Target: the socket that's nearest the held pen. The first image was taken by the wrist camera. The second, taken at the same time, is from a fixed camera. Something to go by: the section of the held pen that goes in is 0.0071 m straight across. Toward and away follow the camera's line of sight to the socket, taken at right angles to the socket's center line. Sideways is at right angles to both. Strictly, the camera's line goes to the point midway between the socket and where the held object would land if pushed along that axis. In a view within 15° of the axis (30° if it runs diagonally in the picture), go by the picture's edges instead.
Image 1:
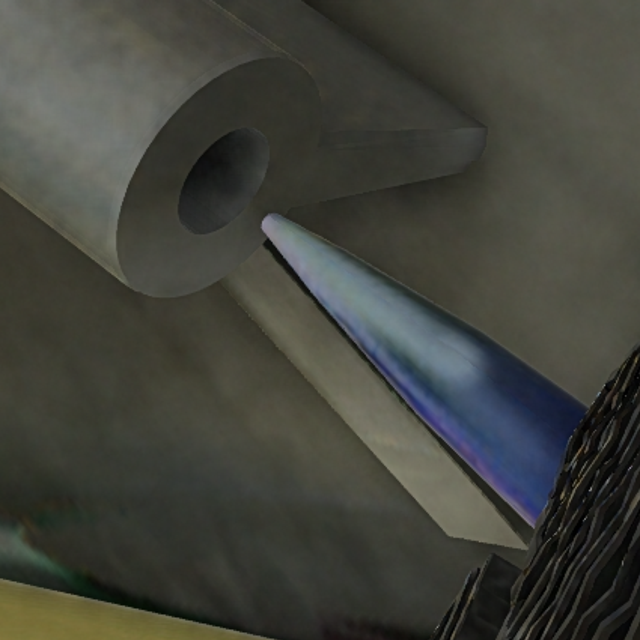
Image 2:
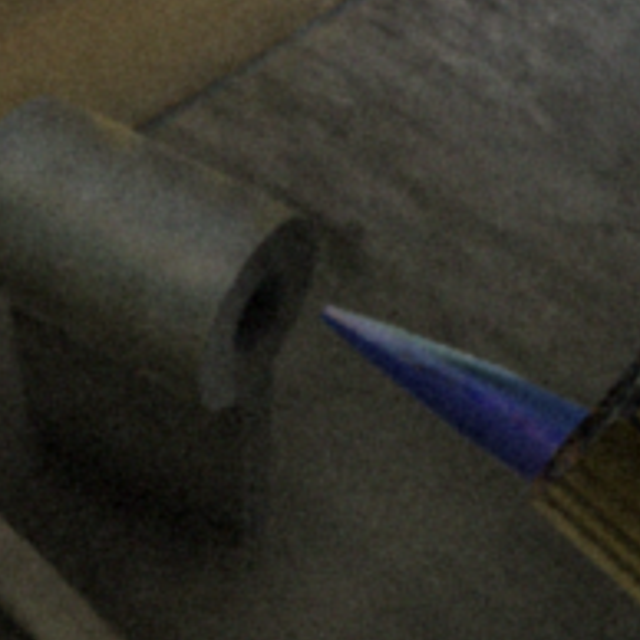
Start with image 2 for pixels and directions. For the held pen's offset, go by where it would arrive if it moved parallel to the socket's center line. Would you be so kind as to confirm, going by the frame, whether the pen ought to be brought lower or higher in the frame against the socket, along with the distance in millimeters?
Lower, 2.8 mm
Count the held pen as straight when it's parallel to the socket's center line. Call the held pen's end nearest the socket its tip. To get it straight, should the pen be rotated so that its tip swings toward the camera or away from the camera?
Toward the camera
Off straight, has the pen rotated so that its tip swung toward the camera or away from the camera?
Away from the camera
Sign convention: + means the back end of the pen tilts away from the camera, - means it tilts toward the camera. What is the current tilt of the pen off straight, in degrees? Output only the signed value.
-3
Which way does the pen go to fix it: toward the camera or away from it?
Away from the camera, 1.9 mm.
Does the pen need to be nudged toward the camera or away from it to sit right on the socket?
Away from it
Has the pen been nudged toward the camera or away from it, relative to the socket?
Toward it
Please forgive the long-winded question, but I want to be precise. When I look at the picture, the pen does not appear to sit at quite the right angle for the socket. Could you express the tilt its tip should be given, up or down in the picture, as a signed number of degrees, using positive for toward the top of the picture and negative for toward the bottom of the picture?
-3°
